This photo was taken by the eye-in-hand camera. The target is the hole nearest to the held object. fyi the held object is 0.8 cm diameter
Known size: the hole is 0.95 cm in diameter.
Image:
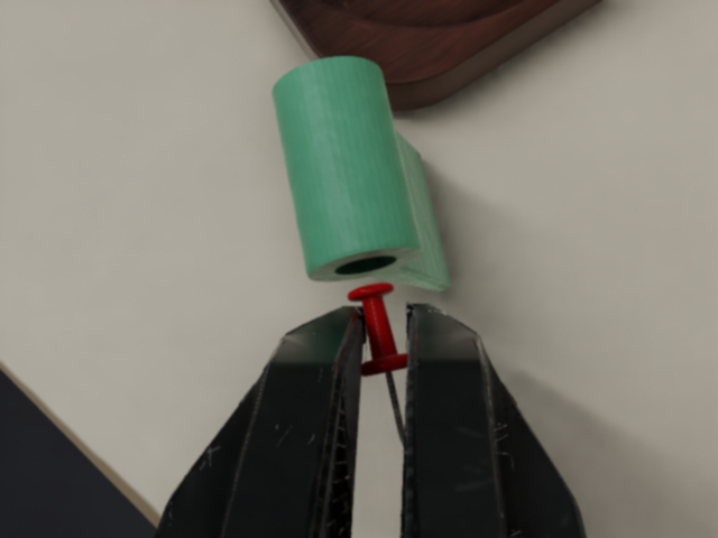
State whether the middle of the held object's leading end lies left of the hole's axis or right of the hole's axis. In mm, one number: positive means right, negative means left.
0
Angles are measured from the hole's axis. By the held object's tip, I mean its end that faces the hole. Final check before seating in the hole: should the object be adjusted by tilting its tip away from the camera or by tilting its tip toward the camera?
It should be adjusted by tilting its tip 3.7° away from the camera.
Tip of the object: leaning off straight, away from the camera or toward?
Toward
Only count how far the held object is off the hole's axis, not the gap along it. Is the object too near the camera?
Yes
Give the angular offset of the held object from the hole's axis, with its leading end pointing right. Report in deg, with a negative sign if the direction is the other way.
-0.4
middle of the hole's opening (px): [365, 265]
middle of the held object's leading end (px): [369, 285]
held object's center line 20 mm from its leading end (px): [399, 422]
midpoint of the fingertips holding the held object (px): [386, 320]
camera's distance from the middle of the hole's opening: 10.3 cm
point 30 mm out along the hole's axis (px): [409, 469]
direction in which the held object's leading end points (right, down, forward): [-0.21, -0.97, 0.15]
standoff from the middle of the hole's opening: 3 mm
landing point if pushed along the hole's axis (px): [364, 262]
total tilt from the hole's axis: 3.7°
